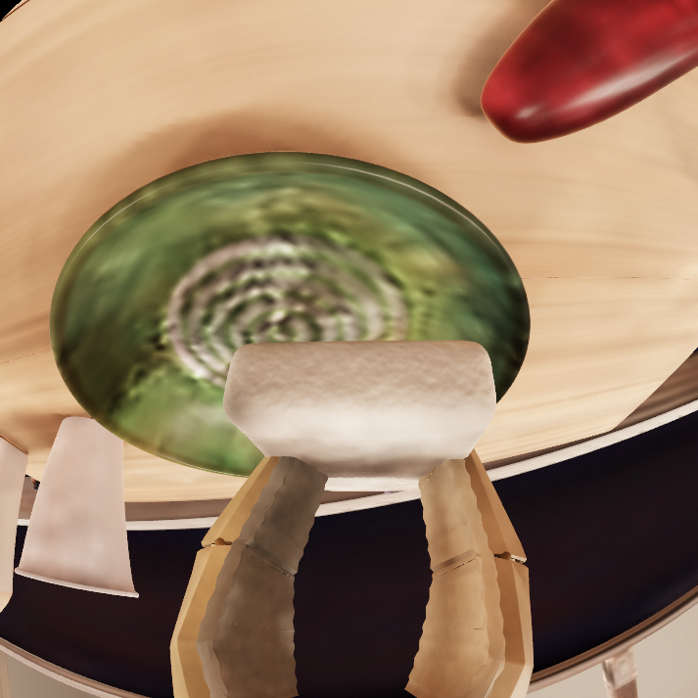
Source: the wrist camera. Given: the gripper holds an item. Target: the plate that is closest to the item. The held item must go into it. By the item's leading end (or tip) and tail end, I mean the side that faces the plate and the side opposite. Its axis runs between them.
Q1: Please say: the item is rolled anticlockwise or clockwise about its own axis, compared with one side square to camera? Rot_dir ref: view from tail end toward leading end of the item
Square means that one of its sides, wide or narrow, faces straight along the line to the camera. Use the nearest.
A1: anticlockwise
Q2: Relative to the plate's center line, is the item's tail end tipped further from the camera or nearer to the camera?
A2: further
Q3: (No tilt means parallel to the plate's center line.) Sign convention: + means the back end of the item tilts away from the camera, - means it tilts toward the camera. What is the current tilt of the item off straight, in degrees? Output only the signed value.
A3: +7.8
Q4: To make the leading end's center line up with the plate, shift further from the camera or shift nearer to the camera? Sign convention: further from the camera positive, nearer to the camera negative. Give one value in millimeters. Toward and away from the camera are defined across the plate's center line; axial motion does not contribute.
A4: 12.9
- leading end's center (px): (363, 413)
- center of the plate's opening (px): (287, 401)
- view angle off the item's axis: 69.1°
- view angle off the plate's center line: 59.1°
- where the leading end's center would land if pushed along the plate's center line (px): (358, 377)
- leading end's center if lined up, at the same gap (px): (288, 435)
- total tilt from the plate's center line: 11.2°
